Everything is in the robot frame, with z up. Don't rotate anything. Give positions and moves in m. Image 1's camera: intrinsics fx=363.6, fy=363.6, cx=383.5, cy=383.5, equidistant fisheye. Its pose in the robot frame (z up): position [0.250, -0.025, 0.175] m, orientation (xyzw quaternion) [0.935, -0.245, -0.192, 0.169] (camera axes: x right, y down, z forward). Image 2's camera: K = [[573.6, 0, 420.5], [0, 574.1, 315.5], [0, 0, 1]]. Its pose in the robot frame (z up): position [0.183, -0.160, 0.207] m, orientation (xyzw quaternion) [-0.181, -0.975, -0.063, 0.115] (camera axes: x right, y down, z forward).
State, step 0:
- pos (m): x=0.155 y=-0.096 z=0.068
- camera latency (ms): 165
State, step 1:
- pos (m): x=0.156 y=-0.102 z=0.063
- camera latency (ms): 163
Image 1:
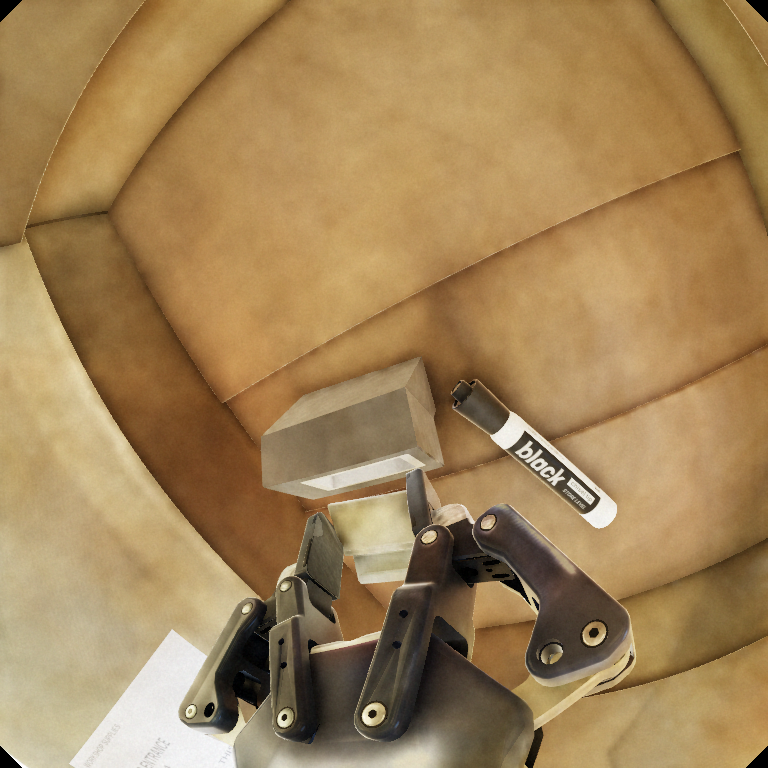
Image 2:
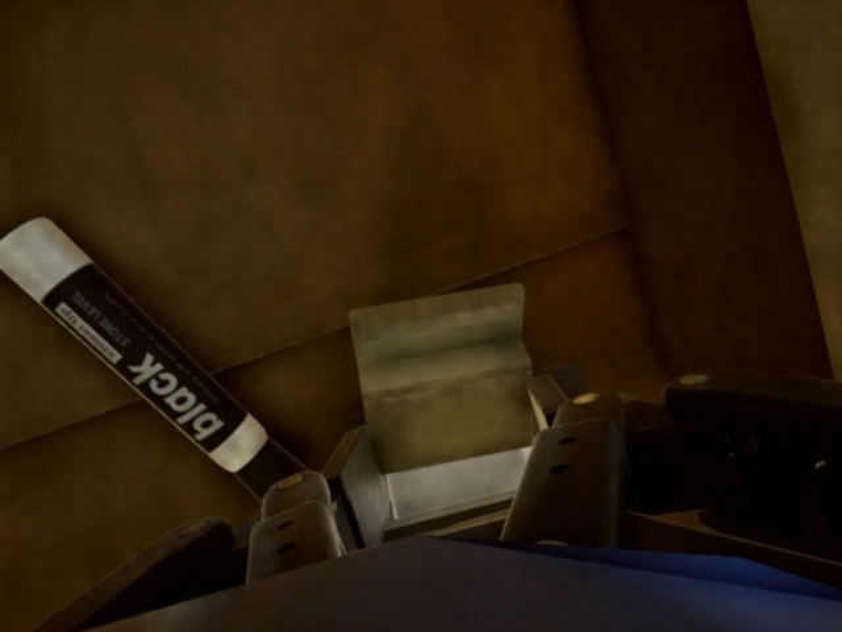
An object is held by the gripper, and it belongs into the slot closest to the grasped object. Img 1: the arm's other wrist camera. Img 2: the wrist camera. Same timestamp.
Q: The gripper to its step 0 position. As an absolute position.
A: x=0.155 y=-0.096 z=0.068
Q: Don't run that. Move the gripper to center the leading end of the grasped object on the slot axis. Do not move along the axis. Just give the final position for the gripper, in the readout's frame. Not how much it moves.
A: x=0.155 y=-0.097 z=0.068
